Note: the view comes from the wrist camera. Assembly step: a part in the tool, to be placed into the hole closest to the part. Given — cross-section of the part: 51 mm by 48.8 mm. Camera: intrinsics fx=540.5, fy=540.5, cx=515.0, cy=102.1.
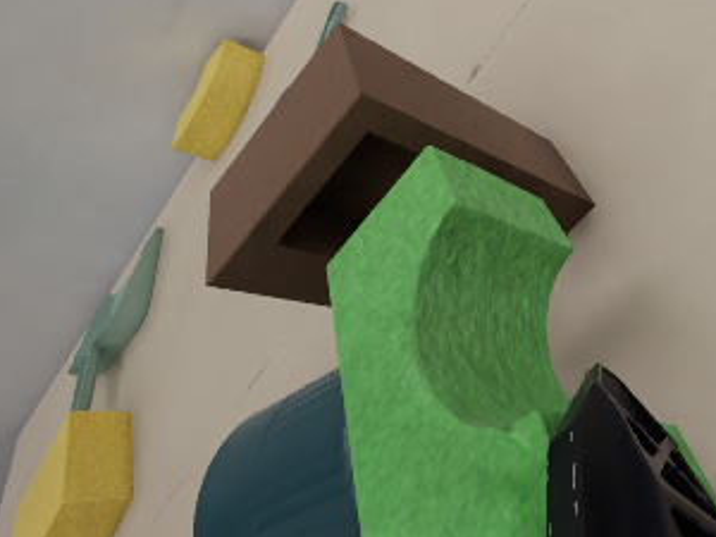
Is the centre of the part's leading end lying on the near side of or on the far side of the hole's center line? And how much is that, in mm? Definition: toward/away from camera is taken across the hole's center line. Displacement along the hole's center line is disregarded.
Near side, 10.3 mm
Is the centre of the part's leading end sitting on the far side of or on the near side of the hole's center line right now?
Near side
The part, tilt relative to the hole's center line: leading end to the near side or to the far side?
Far side
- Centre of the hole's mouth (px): (383, 210)
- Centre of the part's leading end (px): (440, 228)
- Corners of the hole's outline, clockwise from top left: (367, 131), (480, 179), (396, 272), (275, 244)
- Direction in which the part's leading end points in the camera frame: [-0.36, -0.54, 0.76]
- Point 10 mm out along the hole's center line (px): (389, 231)
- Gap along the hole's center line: 25.2 mm
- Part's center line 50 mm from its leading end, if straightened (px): (497, 378)
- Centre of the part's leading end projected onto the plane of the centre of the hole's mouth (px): (420, 175)
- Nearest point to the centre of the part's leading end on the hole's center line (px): (399, 266)
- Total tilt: 2°
